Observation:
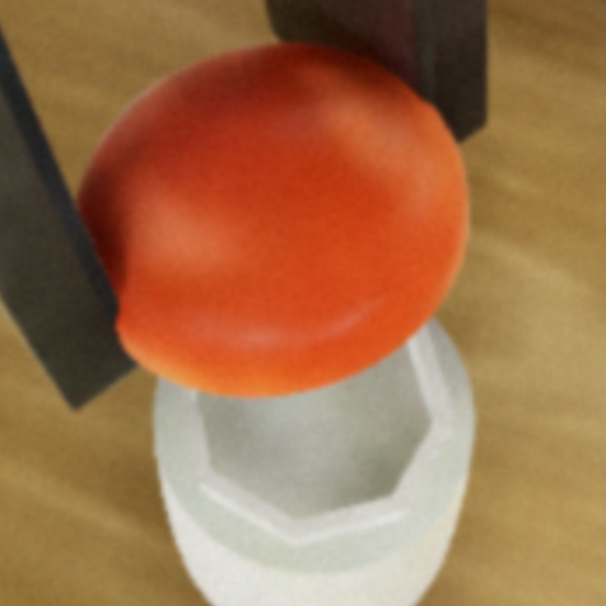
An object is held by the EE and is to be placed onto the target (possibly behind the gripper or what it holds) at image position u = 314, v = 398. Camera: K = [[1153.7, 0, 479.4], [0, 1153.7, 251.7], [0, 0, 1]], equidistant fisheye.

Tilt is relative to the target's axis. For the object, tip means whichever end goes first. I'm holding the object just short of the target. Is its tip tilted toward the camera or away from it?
Toward the camera.
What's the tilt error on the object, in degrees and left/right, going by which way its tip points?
8° right
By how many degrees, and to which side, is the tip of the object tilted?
8° to the right
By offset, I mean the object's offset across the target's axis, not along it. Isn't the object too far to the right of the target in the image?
No
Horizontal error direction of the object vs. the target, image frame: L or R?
L
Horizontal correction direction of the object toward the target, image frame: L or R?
R
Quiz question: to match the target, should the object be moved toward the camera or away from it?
Toward it
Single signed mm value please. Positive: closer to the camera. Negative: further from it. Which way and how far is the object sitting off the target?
-9
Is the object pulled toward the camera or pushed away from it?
pushed
